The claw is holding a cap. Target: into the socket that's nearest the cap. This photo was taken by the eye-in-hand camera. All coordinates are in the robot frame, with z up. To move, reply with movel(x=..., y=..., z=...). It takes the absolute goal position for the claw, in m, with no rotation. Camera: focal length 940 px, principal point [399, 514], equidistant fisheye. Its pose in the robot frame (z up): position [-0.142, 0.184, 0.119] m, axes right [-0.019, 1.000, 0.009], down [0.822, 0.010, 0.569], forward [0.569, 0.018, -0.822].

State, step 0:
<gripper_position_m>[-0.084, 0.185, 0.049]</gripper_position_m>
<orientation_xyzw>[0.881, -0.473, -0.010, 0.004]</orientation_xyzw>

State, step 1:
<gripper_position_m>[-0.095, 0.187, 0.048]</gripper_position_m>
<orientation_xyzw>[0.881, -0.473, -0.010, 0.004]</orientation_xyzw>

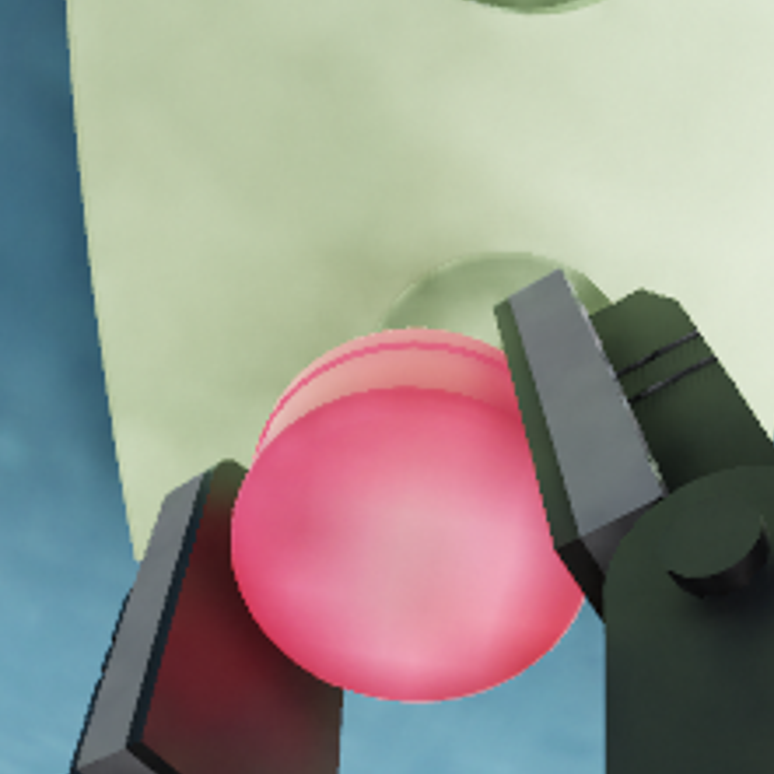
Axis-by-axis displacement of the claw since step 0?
[-0.011, 0.002, -0.001]

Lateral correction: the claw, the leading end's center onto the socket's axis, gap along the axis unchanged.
movel(x=-0.093, y=0.198, z=0.048)
